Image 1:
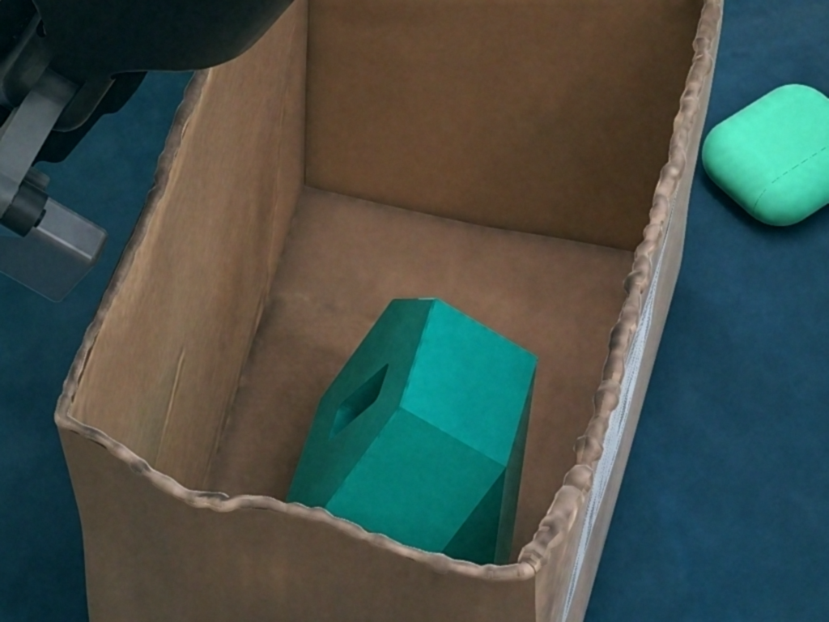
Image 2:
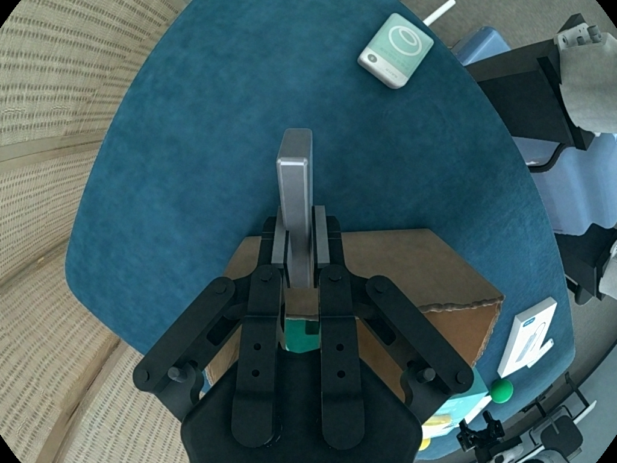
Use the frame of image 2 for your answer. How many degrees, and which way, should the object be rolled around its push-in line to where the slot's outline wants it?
3.4° counterclockwise.

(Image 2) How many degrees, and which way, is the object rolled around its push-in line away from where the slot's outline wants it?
3.4° clockwise.

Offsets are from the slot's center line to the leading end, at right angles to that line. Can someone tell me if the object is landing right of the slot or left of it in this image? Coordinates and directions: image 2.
It's landing left of it.

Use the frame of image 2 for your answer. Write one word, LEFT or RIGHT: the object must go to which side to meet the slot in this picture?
RIGHT

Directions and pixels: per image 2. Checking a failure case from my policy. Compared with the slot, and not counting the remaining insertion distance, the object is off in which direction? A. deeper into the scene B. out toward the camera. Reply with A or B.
A

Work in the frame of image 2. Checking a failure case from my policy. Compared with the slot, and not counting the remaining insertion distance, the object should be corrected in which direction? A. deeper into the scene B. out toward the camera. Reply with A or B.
B

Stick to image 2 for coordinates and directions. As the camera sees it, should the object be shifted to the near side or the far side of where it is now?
the near side
